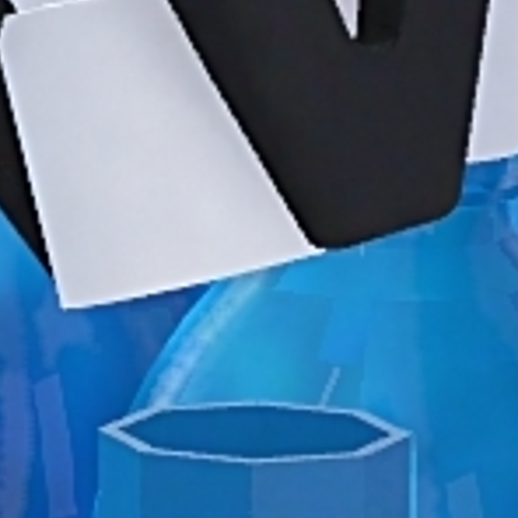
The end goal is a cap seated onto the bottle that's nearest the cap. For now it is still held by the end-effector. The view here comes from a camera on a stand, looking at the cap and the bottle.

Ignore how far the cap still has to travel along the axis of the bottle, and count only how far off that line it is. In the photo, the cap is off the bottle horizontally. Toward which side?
The left side
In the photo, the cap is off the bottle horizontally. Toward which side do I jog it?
The right side
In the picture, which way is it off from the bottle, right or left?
left
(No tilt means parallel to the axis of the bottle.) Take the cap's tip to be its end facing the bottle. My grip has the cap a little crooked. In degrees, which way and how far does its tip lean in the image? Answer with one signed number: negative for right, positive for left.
-15°
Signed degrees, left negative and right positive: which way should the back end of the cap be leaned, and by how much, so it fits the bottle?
+15°
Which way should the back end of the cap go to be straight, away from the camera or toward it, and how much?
Toward the camera, 7 degrees.
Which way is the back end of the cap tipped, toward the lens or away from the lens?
Away from the lens
